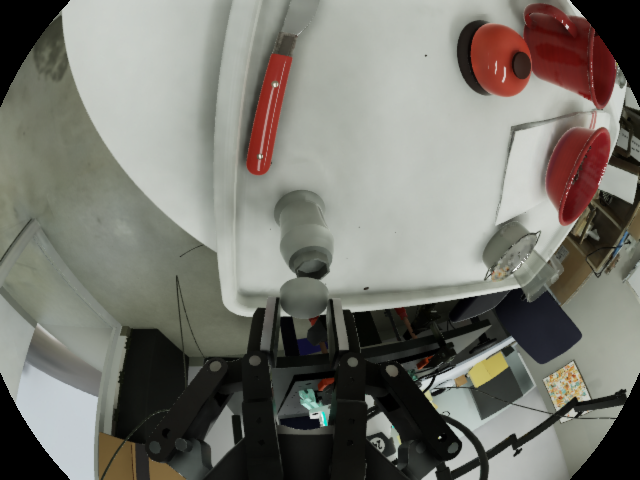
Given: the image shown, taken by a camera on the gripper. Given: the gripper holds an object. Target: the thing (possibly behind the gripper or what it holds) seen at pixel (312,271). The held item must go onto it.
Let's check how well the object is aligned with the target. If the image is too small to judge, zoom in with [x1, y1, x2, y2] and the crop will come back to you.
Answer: [260, 230, 370, 340]
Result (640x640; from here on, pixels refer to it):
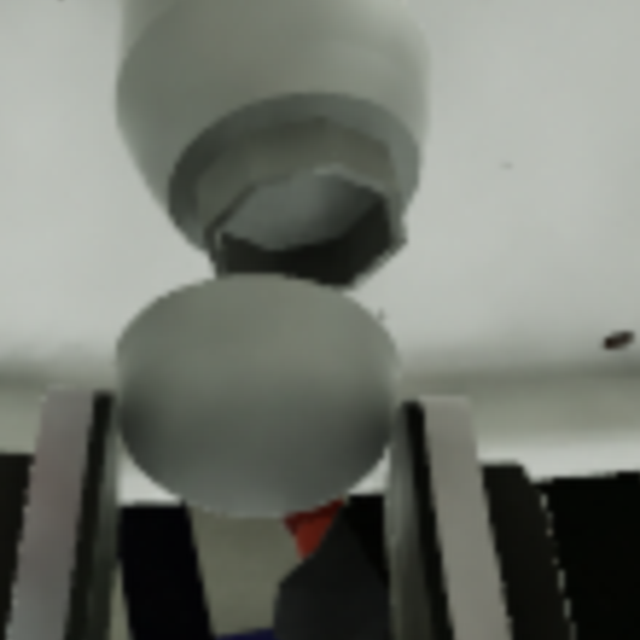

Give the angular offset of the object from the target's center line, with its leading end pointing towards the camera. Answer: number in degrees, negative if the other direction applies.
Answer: -6

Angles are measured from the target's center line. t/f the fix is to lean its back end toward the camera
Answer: false

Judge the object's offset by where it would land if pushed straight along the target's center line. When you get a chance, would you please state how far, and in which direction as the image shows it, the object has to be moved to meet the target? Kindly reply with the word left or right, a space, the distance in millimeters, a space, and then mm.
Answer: right 8.3 mm

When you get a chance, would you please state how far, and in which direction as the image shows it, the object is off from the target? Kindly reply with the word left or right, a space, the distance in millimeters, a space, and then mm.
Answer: left 8.3 mm
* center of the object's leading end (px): (256, 373)
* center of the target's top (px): (307, 238)
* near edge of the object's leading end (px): (235, 275)
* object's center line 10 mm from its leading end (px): (255, 449)
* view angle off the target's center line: 50°
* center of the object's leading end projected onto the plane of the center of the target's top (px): (235, 256)
